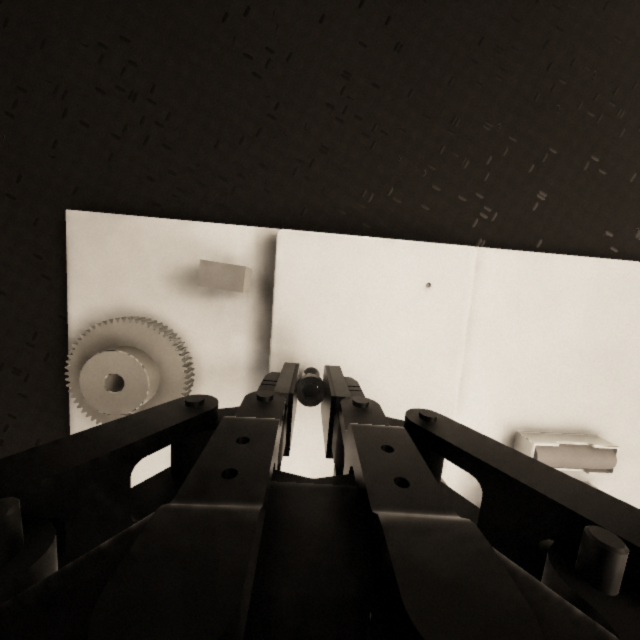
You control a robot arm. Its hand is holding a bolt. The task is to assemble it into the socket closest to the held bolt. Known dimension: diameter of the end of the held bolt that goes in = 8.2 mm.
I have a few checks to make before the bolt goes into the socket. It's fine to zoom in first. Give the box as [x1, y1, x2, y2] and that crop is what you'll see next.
[260, 330, 360, 430]
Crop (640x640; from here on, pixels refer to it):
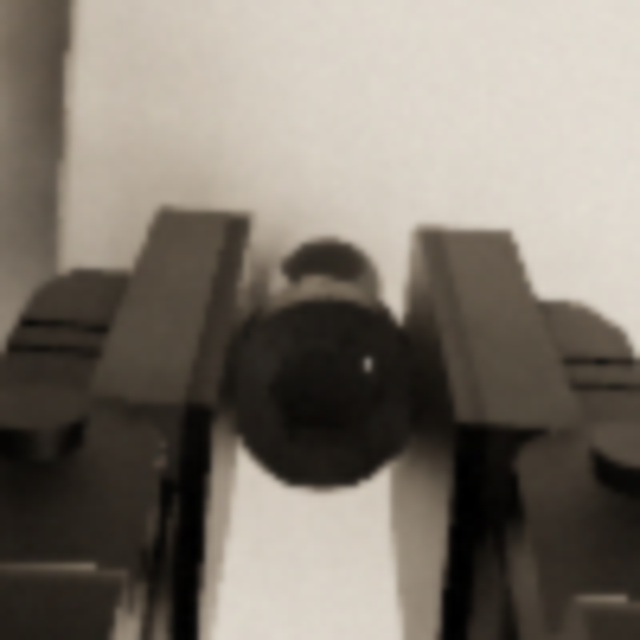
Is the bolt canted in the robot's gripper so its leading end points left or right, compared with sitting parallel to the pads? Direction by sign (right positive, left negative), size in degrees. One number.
-1
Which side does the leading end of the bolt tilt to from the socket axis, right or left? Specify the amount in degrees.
1° left
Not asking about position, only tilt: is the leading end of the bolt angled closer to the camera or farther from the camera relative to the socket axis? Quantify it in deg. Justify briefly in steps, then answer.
Leading end at x=315, y=326
20 mm back along its center line: x=321, y=371
If it were straight, that would be at x=321, y=419
The difference has a component of 46.6 px closer to the camera
At about 13.69 px/mm, that's 46.6 / 13.69 = 3.4 mm
Its rear end leans asin(3.4 / 20) = 10° that way, so its leading end points farther from the camera
Final answer: 10° farther
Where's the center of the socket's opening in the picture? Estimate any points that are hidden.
x=326, y=292
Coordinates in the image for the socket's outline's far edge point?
x=329, y=344
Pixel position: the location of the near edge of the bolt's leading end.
x=312, y=275
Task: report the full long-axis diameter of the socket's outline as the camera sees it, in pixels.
108
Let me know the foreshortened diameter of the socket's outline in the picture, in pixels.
102
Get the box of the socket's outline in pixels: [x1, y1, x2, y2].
[273, 240, 379, 343]
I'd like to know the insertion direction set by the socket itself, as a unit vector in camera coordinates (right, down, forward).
[-0.06, -0.11, 0.99]
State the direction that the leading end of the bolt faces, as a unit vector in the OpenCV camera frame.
[-0.06, 0.06, 1.00]
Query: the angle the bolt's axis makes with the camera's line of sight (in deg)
9
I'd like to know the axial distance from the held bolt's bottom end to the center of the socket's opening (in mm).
4.2
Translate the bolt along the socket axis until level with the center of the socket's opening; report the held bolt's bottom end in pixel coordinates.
x=314, y=310
